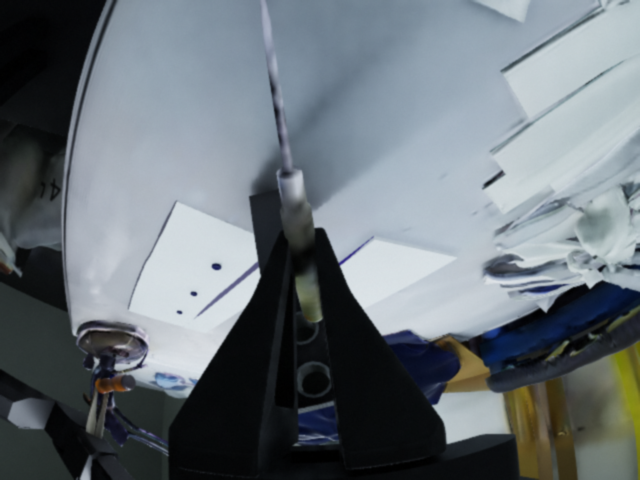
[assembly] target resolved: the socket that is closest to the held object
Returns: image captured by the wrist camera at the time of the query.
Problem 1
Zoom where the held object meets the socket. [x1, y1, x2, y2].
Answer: [270, 270, 370, 370]
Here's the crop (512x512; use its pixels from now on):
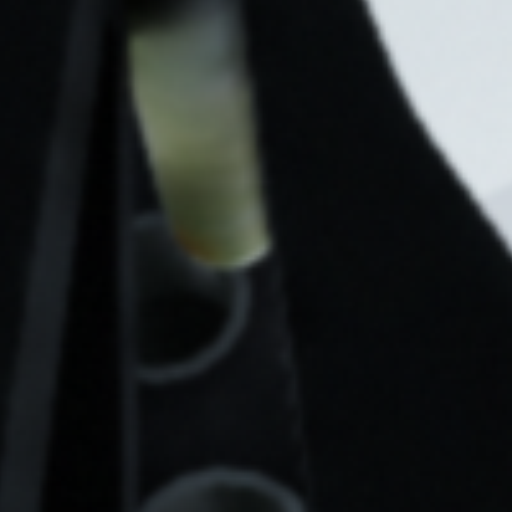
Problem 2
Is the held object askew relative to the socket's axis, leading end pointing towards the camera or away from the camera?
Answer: towards
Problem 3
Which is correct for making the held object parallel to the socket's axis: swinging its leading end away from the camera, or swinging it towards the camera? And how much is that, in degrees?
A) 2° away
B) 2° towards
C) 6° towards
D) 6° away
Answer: D
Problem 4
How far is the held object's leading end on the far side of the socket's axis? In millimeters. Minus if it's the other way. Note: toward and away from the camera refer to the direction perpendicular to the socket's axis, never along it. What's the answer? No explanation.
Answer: 3.8
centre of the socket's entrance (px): [156, 295]
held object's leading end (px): [229, 234]
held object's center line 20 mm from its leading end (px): [209, 131]
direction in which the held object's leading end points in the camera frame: [0.07, 0.66, 0.74]
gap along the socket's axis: 1.4 mm
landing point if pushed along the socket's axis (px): [229, 239]
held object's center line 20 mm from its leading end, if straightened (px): [213, 153]
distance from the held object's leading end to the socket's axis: 9.4 mm
